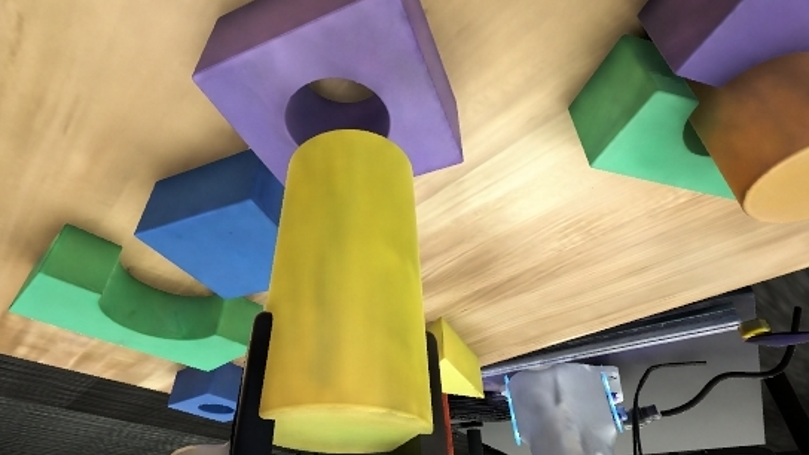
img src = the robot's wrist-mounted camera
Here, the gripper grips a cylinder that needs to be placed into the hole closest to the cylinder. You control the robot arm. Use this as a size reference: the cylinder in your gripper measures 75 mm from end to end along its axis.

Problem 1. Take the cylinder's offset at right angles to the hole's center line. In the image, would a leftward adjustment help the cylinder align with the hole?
Yes

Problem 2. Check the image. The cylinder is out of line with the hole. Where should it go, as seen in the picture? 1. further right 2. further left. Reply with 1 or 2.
2

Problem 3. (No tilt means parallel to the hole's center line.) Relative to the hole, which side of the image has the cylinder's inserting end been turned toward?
Left

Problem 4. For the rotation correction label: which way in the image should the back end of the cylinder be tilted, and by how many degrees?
Left, 2°

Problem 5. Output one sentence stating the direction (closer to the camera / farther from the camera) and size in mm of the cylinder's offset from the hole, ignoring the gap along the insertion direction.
The cylinder is 9 mm closer to the camera.

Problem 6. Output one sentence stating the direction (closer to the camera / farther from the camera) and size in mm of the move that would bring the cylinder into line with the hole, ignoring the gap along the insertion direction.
Move it 9 mm farther from the camera.
